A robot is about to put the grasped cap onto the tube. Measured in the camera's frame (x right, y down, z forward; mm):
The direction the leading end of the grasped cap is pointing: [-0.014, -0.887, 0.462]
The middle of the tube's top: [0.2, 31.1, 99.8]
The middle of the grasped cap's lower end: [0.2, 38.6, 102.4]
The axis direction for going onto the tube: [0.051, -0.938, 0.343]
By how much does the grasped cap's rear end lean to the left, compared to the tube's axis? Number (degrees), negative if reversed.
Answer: -4
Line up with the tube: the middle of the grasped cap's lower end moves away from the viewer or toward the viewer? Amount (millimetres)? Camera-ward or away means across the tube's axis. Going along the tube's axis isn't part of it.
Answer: toward, 5.1 mm
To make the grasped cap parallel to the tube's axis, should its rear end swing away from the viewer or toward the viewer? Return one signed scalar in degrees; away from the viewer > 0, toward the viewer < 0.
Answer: 7
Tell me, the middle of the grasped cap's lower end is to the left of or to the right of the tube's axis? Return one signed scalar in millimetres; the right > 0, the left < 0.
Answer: 0.3
